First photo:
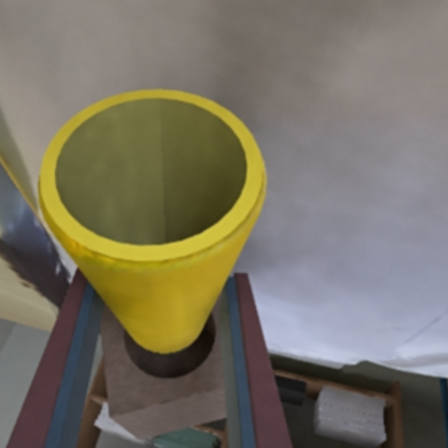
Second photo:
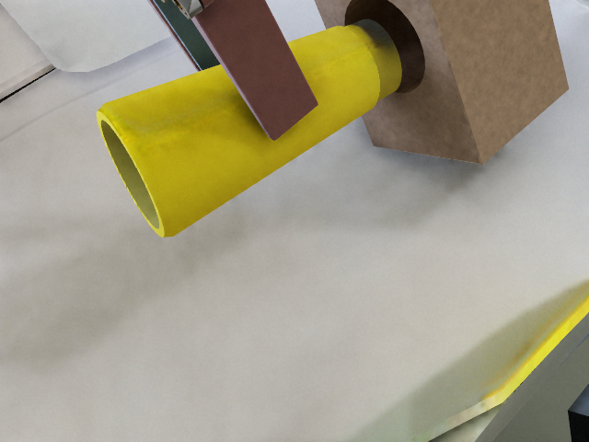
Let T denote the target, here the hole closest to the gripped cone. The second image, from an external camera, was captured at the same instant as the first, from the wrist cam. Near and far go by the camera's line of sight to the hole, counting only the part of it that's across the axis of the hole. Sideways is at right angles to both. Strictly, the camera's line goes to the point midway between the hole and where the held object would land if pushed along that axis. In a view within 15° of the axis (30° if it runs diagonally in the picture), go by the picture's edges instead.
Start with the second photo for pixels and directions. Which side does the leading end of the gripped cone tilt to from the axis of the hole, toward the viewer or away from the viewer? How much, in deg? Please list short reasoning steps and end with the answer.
Leading end at (376, 57)
50 mm back along its center line: (275, 105)
If it were straight, that would be at (287, 120)
The difference has a component of 3.2 px away from the viewer
At about 1.12 px/mm, that's 3.2 / 1.12 = 2.9 mm
Its back end leans asin(2.9 / 50) = 3° that way, so its leading end points toward the viewer
=> 3 degrees toward
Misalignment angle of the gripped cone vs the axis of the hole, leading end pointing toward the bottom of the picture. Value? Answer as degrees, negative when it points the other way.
9
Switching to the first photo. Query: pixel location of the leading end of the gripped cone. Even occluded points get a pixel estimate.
(165, 321)
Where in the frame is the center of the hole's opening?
(169, 330)
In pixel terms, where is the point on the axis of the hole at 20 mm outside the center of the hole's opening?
(162, 312)
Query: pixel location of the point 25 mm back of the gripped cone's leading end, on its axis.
(163, 302)
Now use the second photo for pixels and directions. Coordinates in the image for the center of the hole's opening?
(383, 45)
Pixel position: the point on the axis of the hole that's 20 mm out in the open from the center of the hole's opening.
(349, 69)
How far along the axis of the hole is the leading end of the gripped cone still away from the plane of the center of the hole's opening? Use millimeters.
5.4 mm
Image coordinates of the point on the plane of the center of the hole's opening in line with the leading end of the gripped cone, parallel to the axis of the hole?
(385, 50)
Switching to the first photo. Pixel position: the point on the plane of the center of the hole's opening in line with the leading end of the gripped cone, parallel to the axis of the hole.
(167, 325)
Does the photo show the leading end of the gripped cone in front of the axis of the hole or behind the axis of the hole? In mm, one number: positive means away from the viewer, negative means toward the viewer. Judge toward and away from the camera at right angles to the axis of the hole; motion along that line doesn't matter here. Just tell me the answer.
2.5
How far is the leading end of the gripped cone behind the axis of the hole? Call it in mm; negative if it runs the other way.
2.5
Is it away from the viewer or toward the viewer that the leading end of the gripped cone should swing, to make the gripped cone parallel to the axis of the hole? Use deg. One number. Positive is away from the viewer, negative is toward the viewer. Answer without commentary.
-8
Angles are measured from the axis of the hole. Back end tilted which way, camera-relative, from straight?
Toward the camera.
